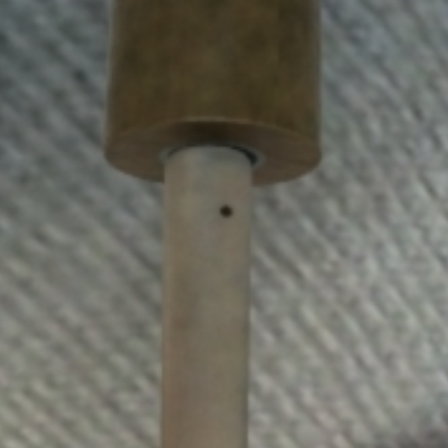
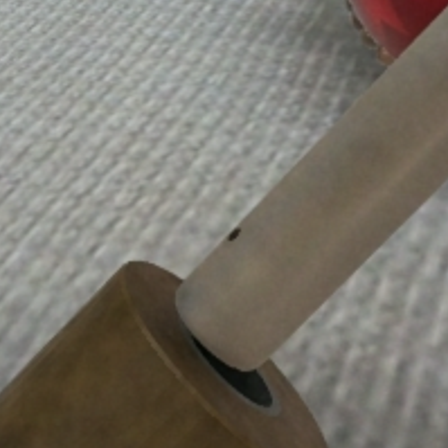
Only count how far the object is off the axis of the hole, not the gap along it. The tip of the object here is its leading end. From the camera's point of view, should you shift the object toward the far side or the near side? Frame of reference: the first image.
The far side
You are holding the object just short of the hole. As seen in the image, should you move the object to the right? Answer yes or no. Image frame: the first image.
Yes
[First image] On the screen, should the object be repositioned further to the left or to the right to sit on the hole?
It should be repositioned further to the right.
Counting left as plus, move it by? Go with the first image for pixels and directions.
-0.7 mm
